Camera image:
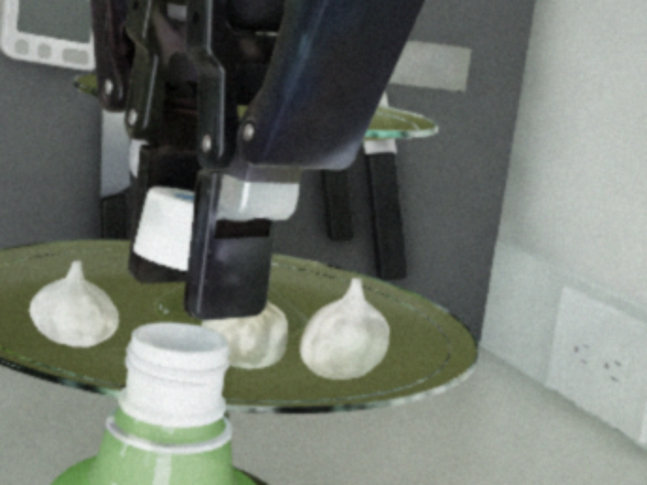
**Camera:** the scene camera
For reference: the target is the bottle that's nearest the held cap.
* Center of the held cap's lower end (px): (189, 261)
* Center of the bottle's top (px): (180, 336)
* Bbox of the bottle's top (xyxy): [131, 321, 228, 352]
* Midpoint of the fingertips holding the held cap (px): (194, 295)
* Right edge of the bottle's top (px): (228, 341)
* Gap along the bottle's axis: 20.9 mm
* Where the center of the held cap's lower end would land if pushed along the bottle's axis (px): (180, 336)

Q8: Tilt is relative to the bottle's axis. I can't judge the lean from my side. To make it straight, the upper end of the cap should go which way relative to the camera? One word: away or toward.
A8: toward

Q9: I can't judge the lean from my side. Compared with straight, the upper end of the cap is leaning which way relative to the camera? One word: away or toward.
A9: away

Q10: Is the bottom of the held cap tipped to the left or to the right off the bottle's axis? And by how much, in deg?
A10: Left, 6.5 deg

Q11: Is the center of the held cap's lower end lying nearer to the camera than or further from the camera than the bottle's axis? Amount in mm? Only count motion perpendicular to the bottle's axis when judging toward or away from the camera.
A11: Nearer, 0.1 mm
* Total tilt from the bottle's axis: 7.7 deg
